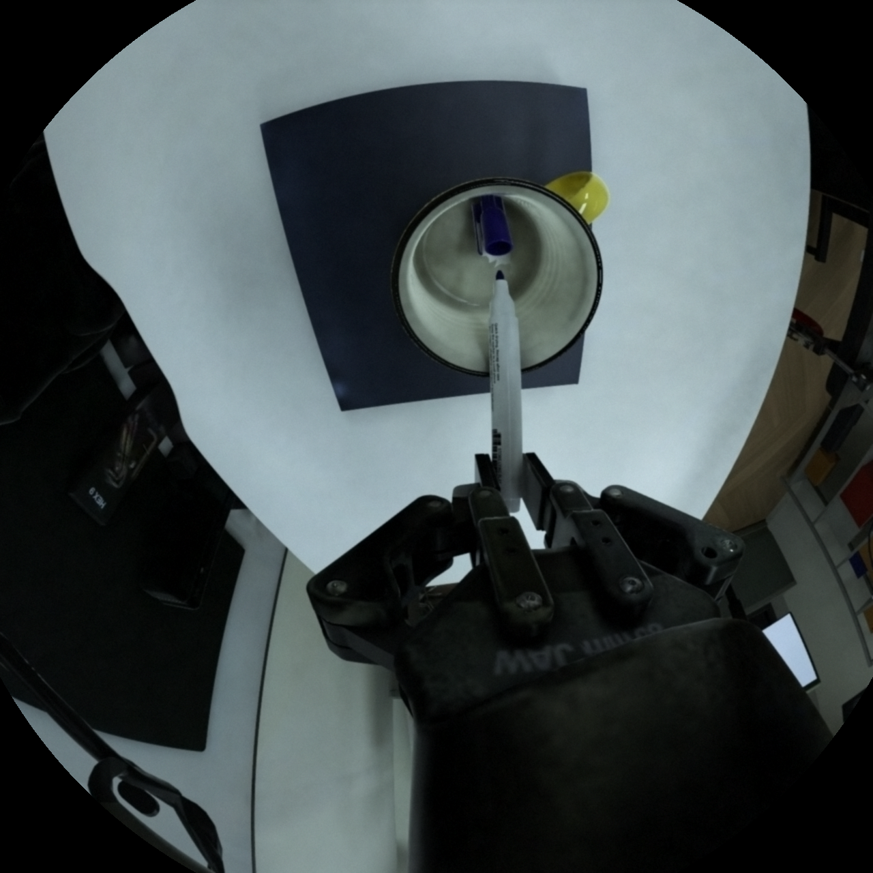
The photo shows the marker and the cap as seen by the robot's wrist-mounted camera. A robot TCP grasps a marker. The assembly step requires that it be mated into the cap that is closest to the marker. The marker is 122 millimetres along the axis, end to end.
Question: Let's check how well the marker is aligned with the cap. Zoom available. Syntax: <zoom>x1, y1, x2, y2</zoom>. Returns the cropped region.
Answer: <zoom>450, 210, 550, 310</zoom>
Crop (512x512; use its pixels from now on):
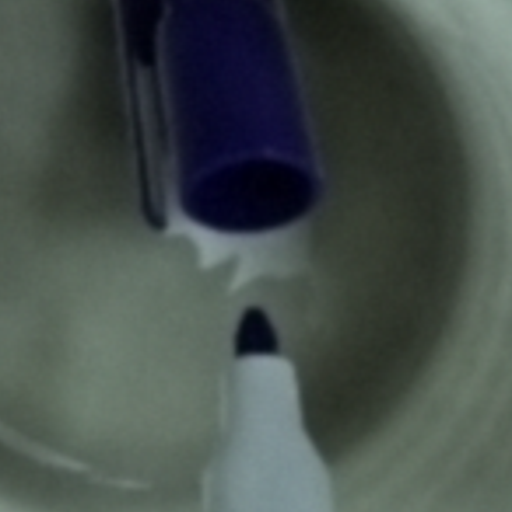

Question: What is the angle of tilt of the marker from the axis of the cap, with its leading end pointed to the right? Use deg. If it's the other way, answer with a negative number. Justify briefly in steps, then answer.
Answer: Leading end at (253, 307)
20 mm back along its center line: (266, 482)
If it were straight, that would be at (279, 475)
The difference has a component of 14.6 px to the left
At about 10.21 px/mm, that's 14.6 / 10.21 = 1.4 mm
Its back end leans asin(1.4 / 20) = 4° that way, so its leading end points to the right
=> 4

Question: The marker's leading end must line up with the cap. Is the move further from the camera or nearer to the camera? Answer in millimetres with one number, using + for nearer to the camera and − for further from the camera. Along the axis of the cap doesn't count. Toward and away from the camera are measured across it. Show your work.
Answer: Leading end at (253, 307), cap at (251, 195)
Gap along the axis ≈ 16.9 mm
Pushed straight in, it lands at (231, 179)
Its miss has a component of 18.8 px nearer to the camera
Scale that way ≈ 5.32 px/mm
Offset = 18.8 / 5.32 = 3.5 mm
=> -3.5

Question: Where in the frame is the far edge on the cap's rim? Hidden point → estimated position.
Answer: (257, 228)

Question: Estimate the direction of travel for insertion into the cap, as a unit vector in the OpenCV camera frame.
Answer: [-0.06, -0.99, 0.10]

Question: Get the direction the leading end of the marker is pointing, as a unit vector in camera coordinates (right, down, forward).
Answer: [-0.01, -1.00, 0.02]
